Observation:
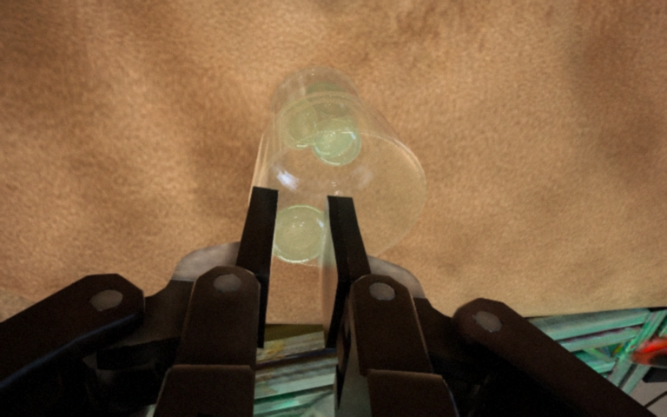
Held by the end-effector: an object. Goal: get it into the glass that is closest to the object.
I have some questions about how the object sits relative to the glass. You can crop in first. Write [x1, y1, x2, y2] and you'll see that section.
[90, 27, 480, 417]
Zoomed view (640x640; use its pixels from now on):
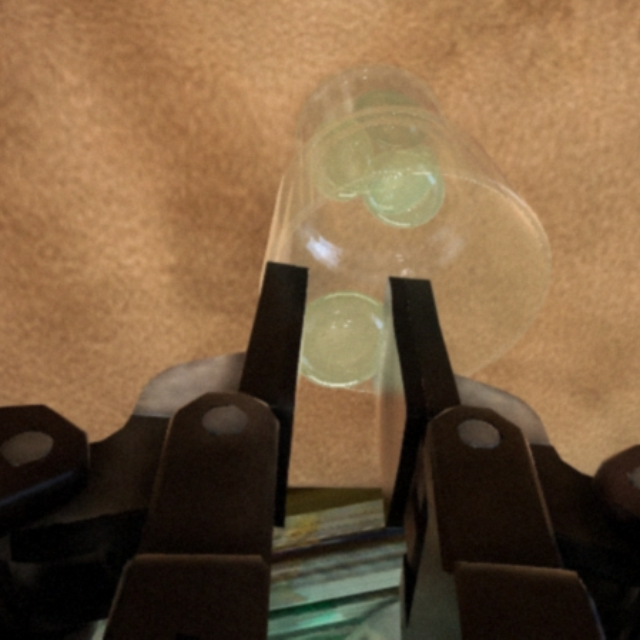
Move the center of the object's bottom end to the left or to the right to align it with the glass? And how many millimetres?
12.7 mm right
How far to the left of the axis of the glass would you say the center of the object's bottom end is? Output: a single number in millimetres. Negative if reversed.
12.7
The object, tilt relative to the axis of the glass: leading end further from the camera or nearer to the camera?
Further
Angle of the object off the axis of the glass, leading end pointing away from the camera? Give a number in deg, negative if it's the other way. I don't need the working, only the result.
11
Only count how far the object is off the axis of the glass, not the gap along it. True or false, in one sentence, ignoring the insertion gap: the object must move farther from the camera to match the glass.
False, it must not move farther from the camera.
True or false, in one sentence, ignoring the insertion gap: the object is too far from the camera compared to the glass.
True, it is too far from the camera.
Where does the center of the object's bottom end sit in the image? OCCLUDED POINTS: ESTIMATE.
[341, 329]
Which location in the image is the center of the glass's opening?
[408, 294]
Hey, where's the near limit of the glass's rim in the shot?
[393, 177]
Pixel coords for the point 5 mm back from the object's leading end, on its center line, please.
[342, 345]
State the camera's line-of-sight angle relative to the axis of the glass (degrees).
41
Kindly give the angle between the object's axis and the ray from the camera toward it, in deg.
32
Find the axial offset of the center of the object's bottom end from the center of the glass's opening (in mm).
3.0
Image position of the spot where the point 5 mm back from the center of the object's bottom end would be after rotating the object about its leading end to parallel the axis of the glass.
[343, 349]
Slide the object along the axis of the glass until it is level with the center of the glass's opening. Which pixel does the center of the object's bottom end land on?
[339, 318]
